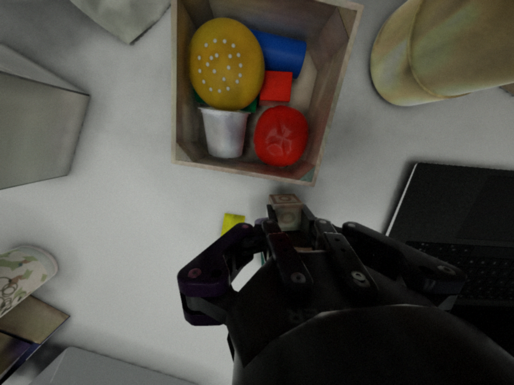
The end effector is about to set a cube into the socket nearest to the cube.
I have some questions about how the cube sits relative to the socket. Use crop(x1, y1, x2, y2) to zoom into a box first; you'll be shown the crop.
crop(240, 160, 340, 260)
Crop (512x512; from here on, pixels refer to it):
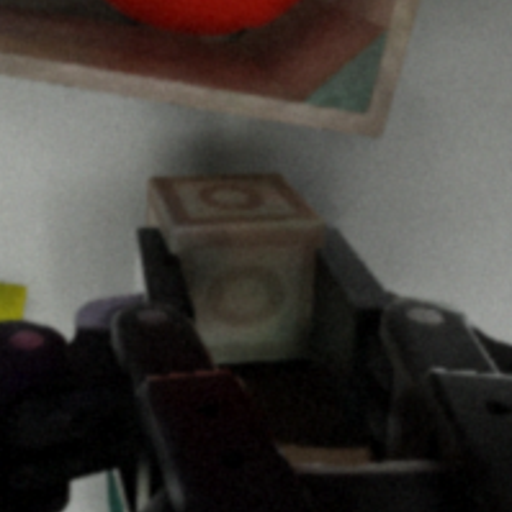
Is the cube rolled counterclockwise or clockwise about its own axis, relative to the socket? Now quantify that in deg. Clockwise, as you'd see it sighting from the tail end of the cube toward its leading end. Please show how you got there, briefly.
Across its leading end, its midline runs from [155, 330] to [292, 323]
Matched to the socket, that would run from [154, 327] to [293, 326]
So it's rolled about 5° counterclockwise
=> Counterclockwise, 5°
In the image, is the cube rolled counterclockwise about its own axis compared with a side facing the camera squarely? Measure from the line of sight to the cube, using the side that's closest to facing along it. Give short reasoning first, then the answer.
Across its leading end, its midline runs from [155, 330] to [292, 323]
Square to the camera, that would run from [155, 321] to [295, 332]
So it's rolled about 15° counterclockwise
=> Yes
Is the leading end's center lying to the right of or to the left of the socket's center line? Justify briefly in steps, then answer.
Leading end at [224, 326], socket at [294, 339]
Gap along the axis ≈ 2.4 mm
Pushed straight in, it lands at [223, 336]
Its miss has a component of 70.7 px left
Scale that way ≈ 4.9 px/mm
Offset = 70.7 / 4.9 = 14.4 mm
=> Left
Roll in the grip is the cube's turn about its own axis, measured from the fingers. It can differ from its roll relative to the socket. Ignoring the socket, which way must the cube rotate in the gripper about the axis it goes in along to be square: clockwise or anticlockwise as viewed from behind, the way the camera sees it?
clockwise
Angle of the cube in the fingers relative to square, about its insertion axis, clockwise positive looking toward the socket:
-5°
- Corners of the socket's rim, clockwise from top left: [211, 304], [345, 304], [391, 379], [234, 379]
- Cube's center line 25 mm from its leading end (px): [229, 215]
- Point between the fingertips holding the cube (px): [233, 271]
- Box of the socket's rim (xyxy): [211, 304, 391, 379]
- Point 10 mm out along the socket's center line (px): [298, 296]
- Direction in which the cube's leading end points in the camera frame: [0.01, 0.95, 0.32]
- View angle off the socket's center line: 60°
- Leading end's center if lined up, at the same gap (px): [295, 329]
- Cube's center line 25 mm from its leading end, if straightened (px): [230, 216]
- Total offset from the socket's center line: 14.6 mm
